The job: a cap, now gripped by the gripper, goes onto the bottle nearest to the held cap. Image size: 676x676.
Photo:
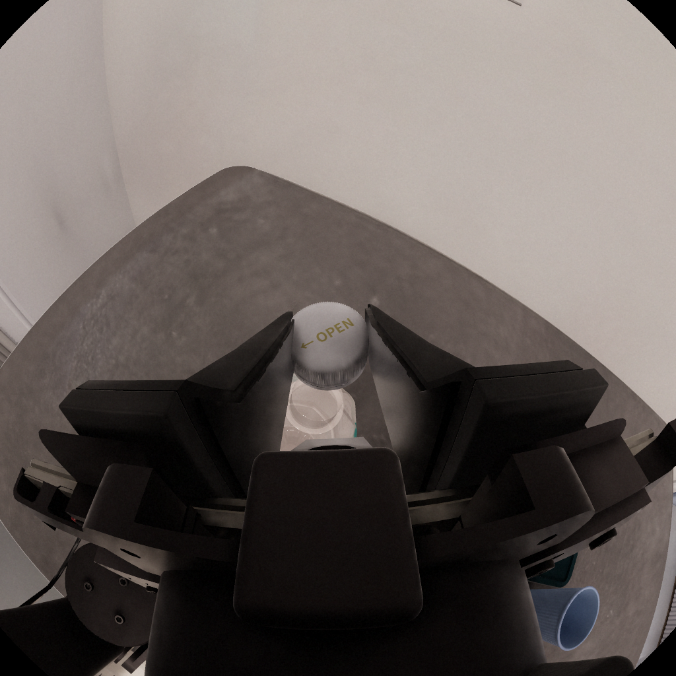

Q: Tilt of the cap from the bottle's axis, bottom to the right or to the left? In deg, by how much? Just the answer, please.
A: Right, 13 degrees
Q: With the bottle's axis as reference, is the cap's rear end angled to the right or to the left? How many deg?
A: Left, 13 degrees
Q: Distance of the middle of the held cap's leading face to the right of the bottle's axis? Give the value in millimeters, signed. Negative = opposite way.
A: -2.4
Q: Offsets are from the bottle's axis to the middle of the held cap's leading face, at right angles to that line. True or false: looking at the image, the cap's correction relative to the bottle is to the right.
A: True
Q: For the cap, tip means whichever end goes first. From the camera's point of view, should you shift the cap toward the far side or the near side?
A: The near side
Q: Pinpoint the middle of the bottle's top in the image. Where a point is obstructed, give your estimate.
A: [317, 395]
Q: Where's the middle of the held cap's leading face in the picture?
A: [328, 355]
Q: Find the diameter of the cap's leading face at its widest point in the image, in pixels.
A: 77 px
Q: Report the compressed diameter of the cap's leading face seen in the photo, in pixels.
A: 67 px
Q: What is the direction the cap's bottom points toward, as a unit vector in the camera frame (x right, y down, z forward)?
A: [0.02, 0.54, 0.84]
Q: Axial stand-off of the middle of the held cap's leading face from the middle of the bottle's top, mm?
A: 31.4 mm
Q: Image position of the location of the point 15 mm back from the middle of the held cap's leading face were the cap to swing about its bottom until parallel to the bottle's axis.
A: [335, 335]
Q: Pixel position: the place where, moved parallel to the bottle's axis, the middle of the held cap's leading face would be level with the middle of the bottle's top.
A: [316, 384]
